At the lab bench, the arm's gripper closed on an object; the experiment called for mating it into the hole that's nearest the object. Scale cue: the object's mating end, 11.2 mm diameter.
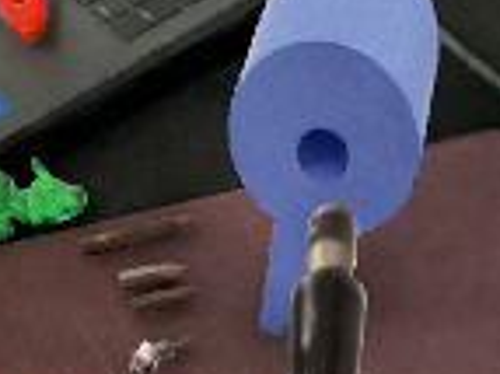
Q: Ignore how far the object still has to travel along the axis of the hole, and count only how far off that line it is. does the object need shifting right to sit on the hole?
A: no
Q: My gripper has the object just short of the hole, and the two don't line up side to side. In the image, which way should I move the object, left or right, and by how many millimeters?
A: Left, 6 mm
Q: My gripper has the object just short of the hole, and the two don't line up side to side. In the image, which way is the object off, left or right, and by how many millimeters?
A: Right, 6 mm
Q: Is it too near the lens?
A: Yes
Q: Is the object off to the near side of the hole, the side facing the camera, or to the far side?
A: near
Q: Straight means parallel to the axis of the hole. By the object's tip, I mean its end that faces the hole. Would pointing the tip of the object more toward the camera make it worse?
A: No
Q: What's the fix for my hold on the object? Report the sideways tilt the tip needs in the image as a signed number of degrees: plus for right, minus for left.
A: 6°
